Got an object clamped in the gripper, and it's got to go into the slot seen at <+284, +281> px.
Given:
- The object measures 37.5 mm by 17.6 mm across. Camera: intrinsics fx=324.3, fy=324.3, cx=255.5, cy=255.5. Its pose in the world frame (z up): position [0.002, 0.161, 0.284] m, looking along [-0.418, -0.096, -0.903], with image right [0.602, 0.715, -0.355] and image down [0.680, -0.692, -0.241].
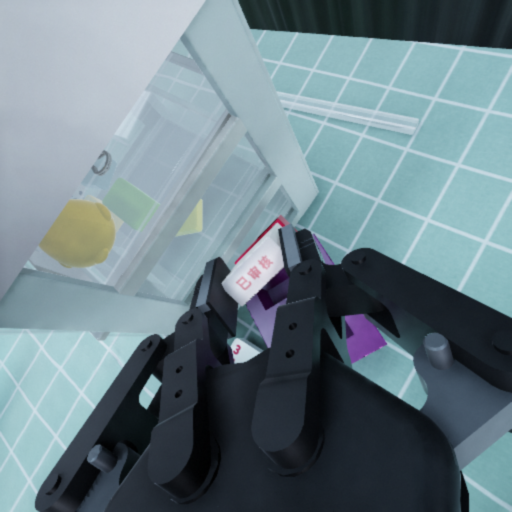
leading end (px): [270, 244]
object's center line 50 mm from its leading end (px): [258, 264]
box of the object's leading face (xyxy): [240, 214, 300, 273]
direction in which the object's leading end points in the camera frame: [0.15, -0.23, 0.96]
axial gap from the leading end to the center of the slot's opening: 8 mm
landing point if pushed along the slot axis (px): [274, 248]
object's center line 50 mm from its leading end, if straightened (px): [238, 217]
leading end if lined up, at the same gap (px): [280, 279]

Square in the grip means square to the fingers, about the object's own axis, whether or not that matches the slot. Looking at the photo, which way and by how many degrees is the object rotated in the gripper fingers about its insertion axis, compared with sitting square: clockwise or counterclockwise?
counterclockwise, 20°

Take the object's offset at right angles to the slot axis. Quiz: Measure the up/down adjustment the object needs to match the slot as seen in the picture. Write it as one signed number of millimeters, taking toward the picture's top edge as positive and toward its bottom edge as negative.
-23 mm

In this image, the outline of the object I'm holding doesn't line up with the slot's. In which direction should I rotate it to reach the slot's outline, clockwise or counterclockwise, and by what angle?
Clockwise, 11°.

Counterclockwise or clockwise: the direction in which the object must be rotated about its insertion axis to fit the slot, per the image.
clockwise

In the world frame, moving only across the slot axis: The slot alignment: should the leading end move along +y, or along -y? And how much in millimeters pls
-y, 10 mm

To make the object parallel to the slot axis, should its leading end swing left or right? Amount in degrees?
right, 10 degrees

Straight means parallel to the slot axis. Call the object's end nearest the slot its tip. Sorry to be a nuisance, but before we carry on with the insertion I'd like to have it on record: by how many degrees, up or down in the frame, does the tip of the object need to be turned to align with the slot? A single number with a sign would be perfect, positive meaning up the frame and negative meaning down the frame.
-28°

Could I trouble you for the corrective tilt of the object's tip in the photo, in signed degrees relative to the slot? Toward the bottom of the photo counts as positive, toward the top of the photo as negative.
+28°

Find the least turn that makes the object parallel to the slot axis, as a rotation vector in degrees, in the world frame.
[-11, -28, 0]

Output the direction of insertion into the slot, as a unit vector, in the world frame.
[0.00, 0.00, -1.00]

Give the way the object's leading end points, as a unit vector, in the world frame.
[-0.47, 0.18, -0.86]

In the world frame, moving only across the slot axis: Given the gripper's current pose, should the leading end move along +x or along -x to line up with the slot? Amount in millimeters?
+x, 22 mm
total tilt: 30 degrees
